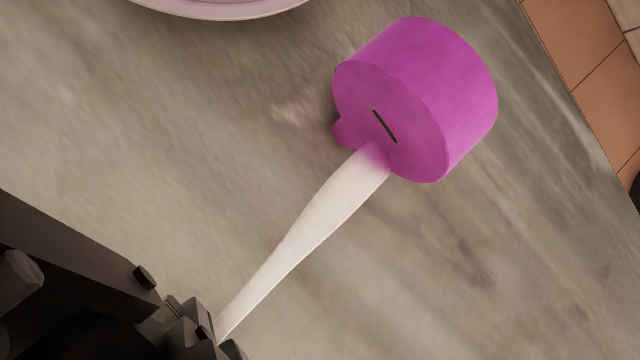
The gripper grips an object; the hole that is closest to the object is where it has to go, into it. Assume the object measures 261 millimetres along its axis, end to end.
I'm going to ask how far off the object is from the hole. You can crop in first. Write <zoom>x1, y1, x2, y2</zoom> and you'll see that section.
<zoom>250, 60, 440, 250</zoom>
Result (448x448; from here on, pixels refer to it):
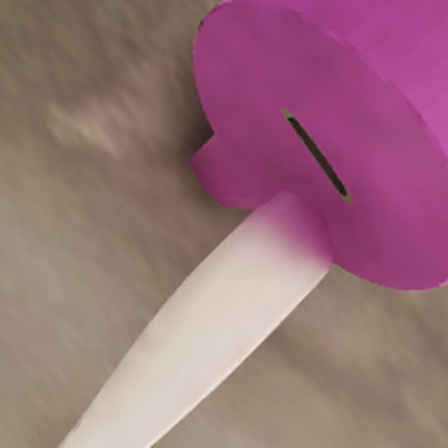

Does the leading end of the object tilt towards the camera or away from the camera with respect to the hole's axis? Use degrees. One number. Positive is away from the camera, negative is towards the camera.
+13.4

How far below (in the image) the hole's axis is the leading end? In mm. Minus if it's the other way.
+7.1

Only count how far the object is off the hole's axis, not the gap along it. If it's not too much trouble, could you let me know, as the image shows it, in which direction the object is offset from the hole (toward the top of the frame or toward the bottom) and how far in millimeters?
Toward the bottom of the frame, 7.1 mm
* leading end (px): [319, 212]
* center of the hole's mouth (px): [318, 156]
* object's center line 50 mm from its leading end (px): [139, 407]
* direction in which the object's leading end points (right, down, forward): [0.60, -0.61, 0.52]
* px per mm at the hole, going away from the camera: 2.8
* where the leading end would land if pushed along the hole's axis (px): [347, 186]
